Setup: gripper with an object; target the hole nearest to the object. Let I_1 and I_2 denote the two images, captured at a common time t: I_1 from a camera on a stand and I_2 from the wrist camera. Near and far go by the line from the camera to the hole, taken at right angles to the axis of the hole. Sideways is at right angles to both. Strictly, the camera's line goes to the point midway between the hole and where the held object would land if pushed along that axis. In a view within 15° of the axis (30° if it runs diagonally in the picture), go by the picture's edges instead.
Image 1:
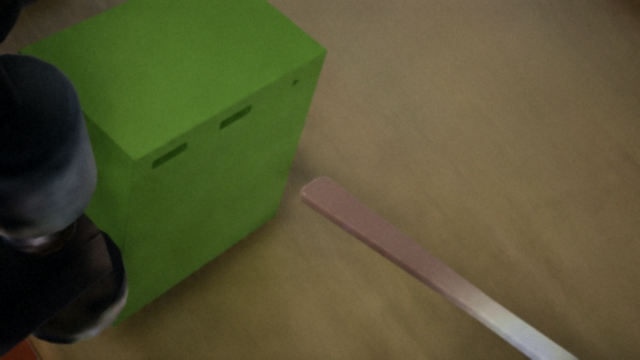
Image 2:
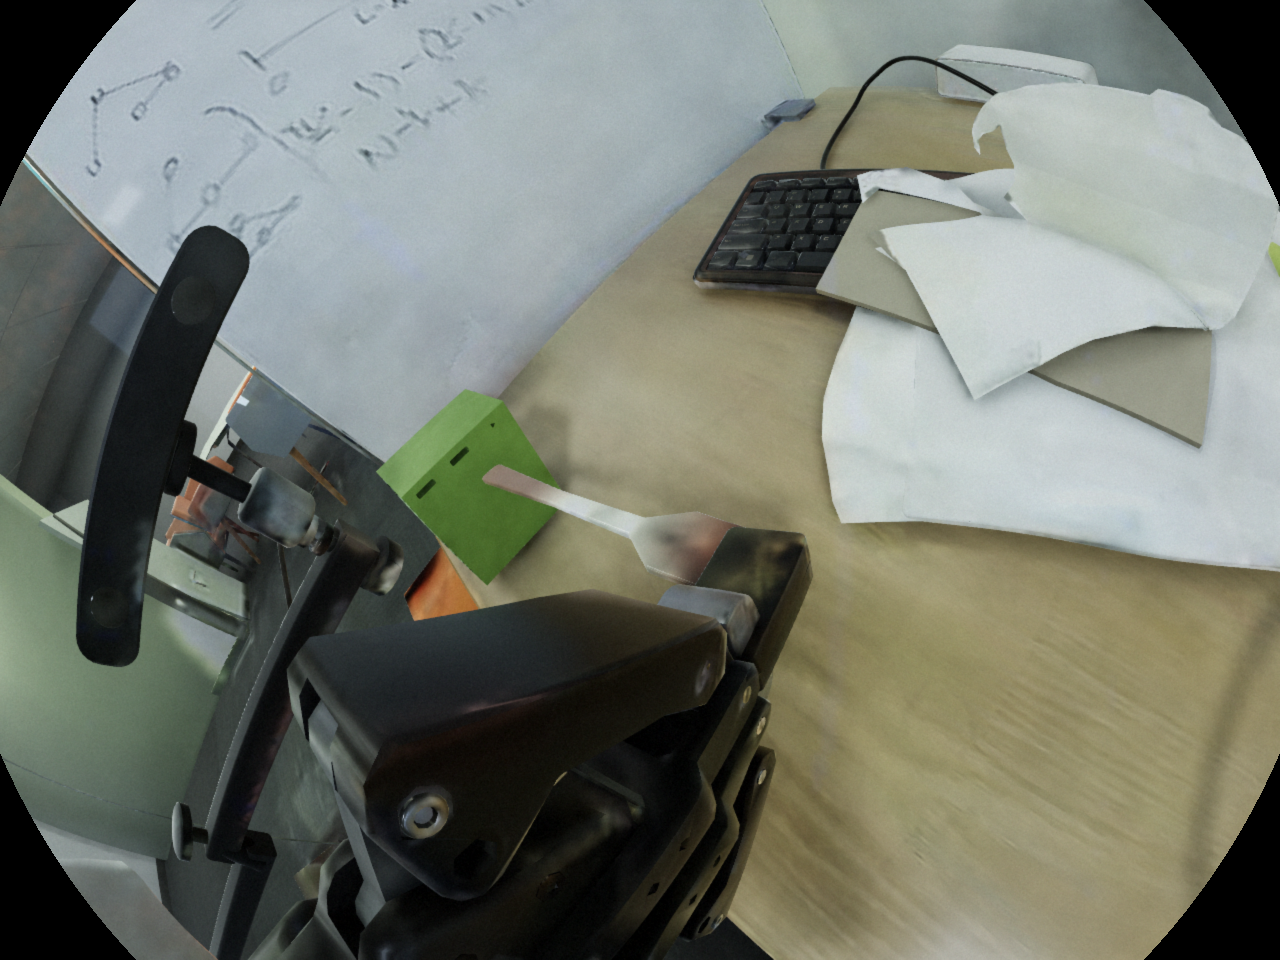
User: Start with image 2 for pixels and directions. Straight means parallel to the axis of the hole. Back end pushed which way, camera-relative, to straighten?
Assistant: Away from the camera.

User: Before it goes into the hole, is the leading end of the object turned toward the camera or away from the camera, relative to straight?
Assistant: away

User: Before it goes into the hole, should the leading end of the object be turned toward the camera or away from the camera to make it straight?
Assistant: toward

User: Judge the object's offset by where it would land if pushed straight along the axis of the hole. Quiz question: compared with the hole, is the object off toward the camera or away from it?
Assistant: Away from it

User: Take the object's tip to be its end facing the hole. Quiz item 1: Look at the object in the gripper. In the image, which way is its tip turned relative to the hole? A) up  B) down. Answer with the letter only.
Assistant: B

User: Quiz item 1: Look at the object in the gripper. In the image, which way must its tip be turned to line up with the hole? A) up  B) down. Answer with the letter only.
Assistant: A

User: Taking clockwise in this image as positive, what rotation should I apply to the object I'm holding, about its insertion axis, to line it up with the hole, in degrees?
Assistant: -5°

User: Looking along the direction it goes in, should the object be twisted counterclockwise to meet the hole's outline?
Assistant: Yes.

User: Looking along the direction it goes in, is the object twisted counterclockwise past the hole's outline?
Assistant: No.
